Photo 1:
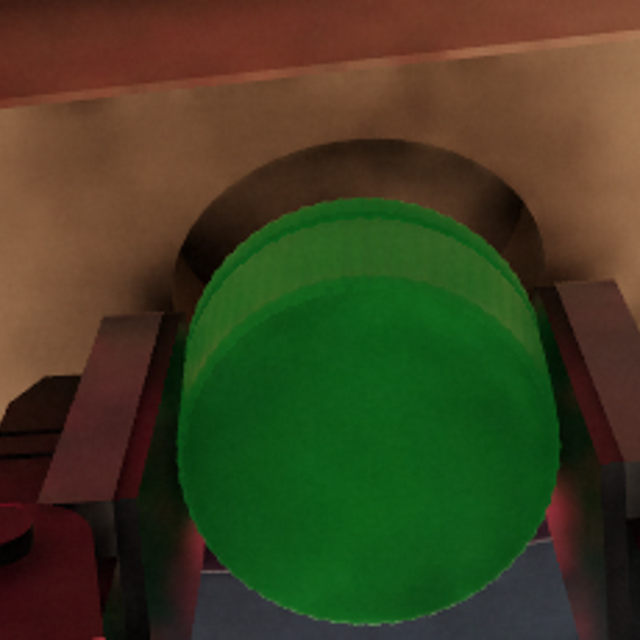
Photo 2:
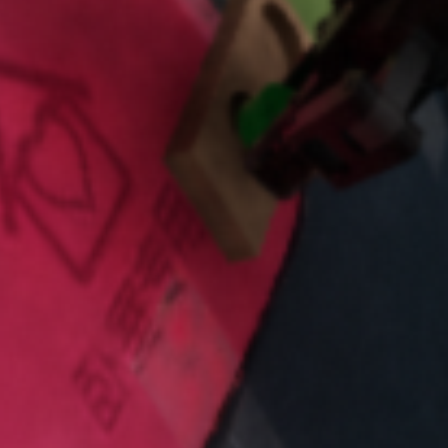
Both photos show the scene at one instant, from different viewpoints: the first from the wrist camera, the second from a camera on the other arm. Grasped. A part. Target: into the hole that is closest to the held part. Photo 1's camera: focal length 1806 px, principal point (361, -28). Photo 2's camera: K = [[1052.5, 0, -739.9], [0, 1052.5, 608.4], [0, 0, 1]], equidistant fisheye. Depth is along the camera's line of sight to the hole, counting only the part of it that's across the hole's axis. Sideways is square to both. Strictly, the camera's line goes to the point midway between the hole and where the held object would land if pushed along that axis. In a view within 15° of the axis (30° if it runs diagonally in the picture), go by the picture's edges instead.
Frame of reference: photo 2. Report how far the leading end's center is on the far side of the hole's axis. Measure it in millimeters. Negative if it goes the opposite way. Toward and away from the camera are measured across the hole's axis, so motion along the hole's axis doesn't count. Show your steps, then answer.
Photo 2: leading end at (268, 140), hole at (253, 134)
Photo 1: leading end at (364, 360), hole at (360, 284)
Let g be the gap along the axis, d the offset away from photo 2's camera, and s the offset downward in photo 2
s ≈ 3.5 mm
In photo 2 it looks 5.3 mm out along the axis: 0.86 g + 0.51 d = 5.3
In photo 1 it looks -0.6 mm across the axis (right is positive): 0.85 d - 0.52 s = -0.6
Solving: g = 5.3 mm, d = 1.4 mm
Answer: 1.4

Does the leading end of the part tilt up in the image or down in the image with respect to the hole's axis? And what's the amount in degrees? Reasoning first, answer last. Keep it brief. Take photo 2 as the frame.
Leading end at (268, 140)
10 mm back along its center line: (282, 128)
If it were straight, that would be at (288, 134)
The difference has a component of 7.9 px up in the image
At about 2.92 px/mm, that's 7.9 / 2.92 = 2.7 mm
Its back end leans asin(2.7 / 10) = 16° that way, so its leading end points down in the image
Answer: down, 16 deg

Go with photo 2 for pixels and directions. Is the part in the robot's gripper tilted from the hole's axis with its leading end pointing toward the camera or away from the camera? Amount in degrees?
away, 13 deg

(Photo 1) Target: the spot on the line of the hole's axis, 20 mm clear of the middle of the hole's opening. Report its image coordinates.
(385, 463)

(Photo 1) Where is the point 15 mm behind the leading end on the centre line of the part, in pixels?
(369, 448)

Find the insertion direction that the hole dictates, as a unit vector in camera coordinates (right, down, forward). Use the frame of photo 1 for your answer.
[-0.10, -0.55, 0.83]

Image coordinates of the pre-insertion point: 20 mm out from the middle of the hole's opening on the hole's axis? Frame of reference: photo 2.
(293, 123)

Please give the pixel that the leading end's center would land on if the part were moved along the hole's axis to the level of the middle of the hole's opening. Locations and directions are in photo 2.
(258, 143)

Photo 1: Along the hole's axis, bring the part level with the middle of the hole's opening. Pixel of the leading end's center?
(358, 316)
